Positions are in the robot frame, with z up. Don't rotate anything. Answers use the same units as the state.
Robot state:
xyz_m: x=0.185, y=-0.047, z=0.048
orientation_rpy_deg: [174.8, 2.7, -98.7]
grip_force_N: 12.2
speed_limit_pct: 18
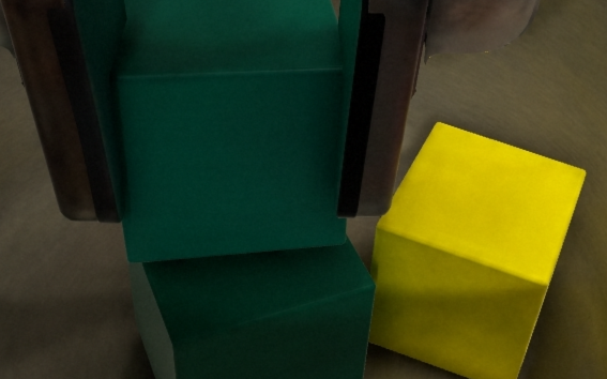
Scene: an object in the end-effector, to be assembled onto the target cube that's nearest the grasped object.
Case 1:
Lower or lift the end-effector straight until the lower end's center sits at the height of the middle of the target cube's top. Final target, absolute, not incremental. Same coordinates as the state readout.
x=0.185, y=-0.047, z=0.045

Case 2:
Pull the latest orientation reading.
[174.8, 2.7, -98.7]
